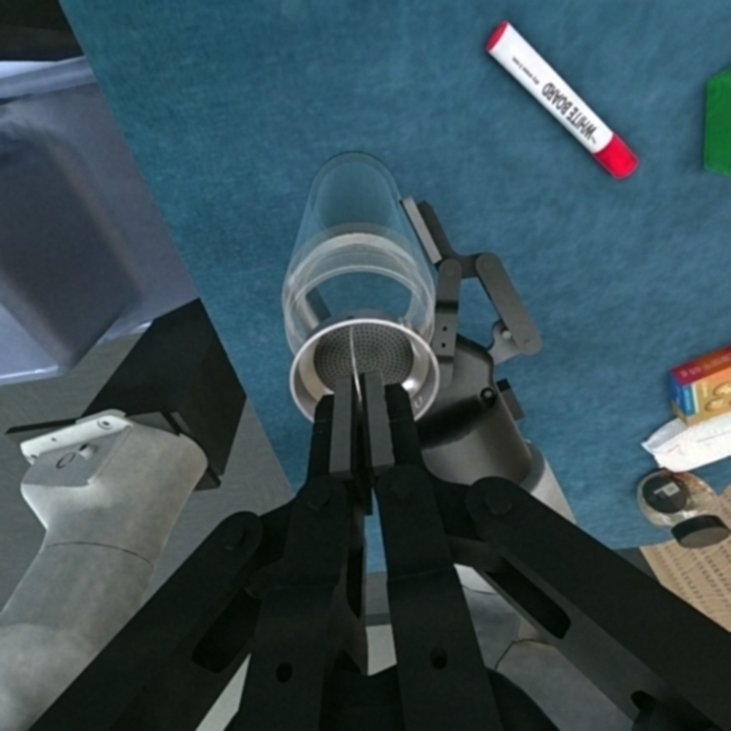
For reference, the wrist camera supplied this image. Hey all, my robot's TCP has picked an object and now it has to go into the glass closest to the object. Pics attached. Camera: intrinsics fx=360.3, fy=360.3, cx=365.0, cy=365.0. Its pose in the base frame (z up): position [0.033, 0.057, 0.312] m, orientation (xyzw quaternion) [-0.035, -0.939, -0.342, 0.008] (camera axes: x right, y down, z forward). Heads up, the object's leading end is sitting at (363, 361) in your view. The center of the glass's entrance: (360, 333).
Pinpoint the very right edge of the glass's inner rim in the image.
(427, 330)
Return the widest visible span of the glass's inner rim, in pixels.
135 px
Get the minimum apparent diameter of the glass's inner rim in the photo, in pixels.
110 px
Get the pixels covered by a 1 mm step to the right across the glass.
2.4
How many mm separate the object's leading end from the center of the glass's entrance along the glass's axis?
18.7 mm
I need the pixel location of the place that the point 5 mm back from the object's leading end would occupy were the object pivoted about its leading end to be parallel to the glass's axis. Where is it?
(364, 370)
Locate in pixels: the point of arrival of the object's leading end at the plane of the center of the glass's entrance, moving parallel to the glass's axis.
(362, 332)
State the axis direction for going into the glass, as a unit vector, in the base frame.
[0.00, 0.00, -1.00]
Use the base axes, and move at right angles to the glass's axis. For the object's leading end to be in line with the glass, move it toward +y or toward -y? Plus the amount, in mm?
+y, 0.6 mm
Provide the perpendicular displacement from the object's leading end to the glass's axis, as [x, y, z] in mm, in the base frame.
[0.9, 0.6, 0.0]
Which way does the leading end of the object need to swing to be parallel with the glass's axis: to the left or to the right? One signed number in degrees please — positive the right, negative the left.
0.0
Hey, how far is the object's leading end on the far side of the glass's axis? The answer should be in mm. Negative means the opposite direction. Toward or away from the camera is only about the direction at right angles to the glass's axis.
-0.6
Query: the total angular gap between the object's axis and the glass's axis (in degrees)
4.7°
